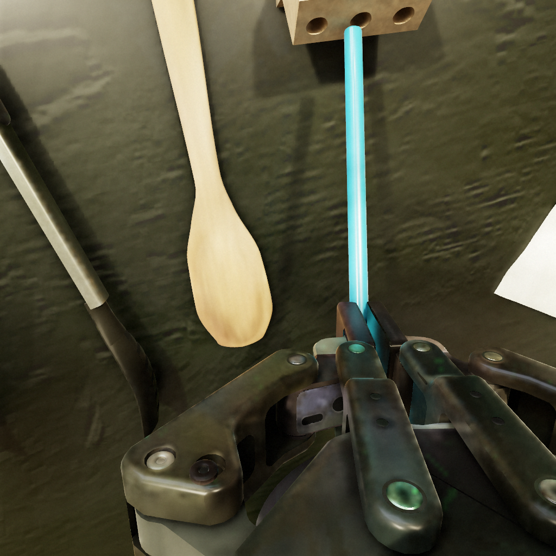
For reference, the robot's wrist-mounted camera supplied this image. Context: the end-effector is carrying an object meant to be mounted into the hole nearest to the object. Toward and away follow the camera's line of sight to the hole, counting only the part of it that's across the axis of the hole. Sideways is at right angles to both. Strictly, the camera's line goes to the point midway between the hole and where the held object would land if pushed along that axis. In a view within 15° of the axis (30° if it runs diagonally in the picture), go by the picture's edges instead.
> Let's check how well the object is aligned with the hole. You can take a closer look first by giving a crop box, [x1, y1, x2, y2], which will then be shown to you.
[300, 0, 410, 110]
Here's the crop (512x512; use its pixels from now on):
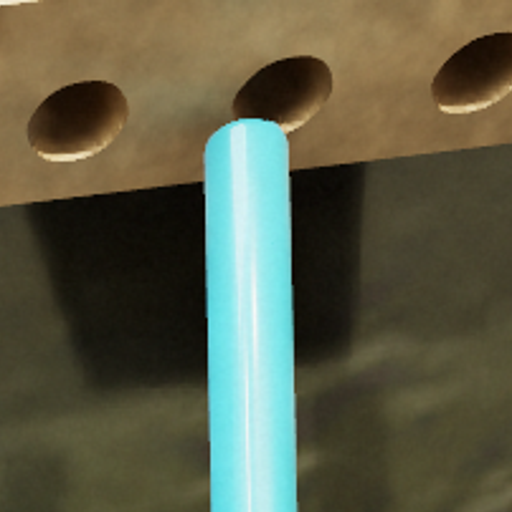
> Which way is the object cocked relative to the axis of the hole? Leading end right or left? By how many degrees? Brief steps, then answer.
Leading end at (246, 138)
20 mm back along its center line: (250, 358)
If it were straight, that would be at (297, 337)
The difference has a component of 51.5 px left
At about 12.16 px/mm, that's 51.5 / 12.16 = 4.2 mm
Its back end leans asin(4.2 / 20) = 12° that way, so its leading end points right
Final answer: 12 deg right
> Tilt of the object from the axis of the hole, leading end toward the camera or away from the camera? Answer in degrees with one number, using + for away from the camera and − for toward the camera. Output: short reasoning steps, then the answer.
If it were straight, the object would be seen about 53° from end-on
It's seen about 57° from end-on
Its back end leans 57 - 53 = 4° away from the camera, so its leading end points toward the camera
Final answer: -4
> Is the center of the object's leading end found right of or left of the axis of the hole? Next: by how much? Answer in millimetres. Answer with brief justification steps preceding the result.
Leading end at (246, 138), hole at (282, 97)
Gap along the axis ≈ 2.9 mm
Pushed straight in, it lands at (238, 110)
Its miss has a component of 46.0 px left
Scale that way ≈ 12.12 px/mm
Offset = 46.0 / 12.12 = 3.8 mm
Final answer: 3.8 mm left
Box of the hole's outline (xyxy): [231, 55, 332, 136]
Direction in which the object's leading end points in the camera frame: [-0.01, -1.00, 0.07]
